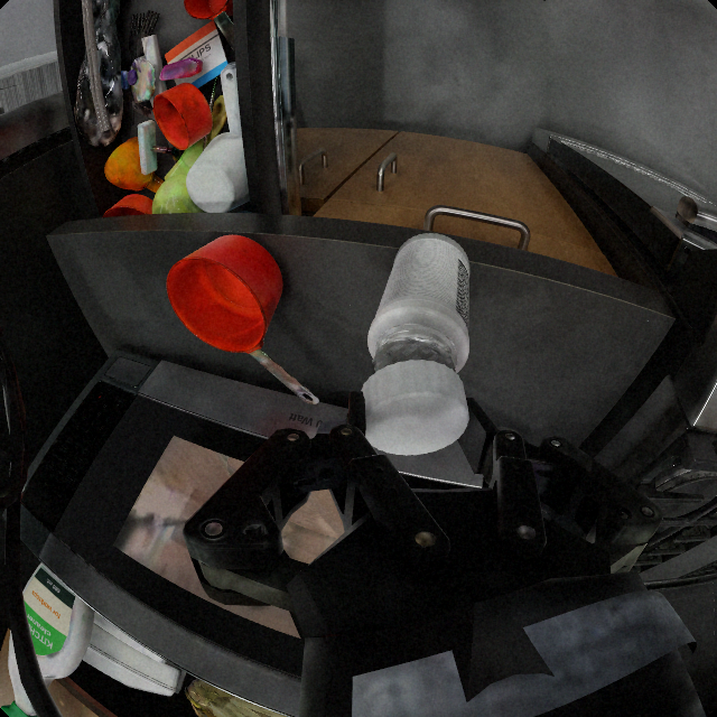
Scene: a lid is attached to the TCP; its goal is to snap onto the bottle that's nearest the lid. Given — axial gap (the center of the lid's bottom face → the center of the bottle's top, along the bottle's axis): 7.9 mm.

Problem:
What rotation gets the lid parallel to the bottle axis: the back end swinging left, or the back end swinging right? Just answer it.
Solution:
Left
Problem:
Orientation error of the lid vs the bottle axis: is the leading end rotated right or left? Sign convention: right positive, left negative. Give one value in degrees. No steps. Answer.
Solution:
-14
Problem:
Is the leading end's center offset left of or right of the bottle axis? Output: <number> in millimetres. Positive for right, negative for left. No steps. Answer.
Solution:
2.0
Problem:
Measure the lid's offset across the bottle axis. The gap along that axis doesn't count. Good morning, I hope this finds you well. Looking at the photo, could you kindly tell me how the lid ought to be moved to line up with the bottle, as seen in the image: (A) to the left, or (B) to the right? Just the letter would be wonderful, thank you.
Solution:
A
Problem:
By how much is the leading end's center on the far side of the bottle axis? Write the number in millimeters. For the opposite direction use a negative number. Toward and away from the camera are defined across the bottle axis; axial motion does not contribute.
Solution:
10.9
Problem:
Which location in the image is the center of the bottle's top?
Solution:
(413, 369)
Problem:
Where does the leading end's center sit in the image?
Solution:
(412, 396)
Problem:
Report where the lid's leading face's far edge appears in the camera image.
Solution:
(406, 426)
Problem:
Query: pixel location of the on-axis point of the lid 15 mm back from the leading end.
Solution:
(415, 421)
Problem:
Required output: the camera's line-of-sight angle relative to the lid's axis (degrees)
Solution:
51 degrees
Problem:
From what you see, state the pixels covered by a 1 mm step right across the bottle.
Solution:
2.1
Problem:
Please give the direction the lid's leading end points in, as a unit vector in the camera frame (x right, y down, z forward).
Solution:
[0.01, -0.70, 0.72]
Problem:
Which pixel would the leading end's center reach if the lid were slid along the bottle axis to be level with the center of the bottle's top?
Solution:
(414, 384)
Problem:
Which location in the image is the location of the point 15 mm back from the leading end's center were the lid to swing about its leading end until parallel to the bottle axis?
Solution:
(407, 421)
